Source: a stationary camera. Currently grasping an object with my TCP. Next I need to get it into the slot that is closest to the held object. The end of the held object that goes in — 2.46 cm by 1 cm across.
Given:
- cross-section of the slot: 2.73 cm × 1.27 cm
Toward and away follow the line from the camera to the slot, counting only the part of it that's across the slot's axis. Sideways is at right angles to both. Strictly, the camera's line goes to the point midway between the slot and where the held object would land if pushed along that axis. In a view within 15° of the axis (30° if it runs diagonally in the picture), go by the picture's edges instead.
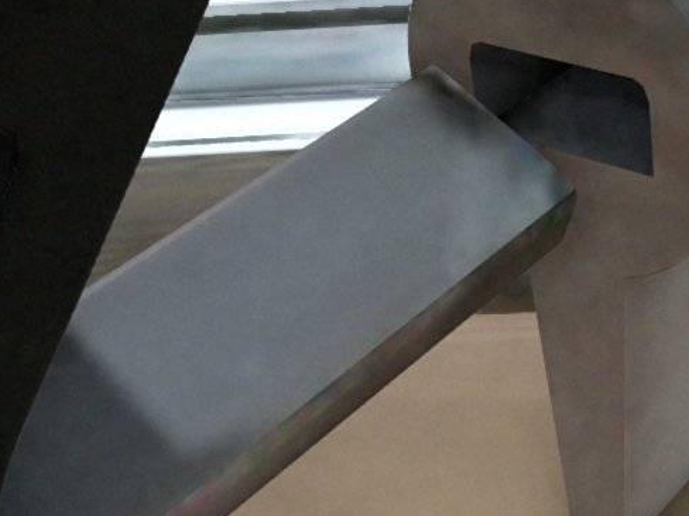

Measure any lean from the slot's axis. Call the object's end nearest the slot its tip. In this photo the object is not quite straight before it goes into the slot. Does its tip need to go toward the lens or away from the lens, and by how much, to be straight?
Away from the lens, 7°
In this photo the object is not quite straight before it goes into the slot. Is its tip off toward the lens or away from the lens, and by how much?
Toward the lens, 7°
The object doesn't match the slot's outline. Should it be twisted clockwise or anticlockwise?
anticlockwise
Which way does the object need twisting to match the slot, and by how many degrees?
Counterclockwise, 27°
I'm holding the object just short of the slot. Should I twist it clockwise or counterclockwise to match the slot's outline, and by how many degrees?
Counterclockwise, 27 degrees.
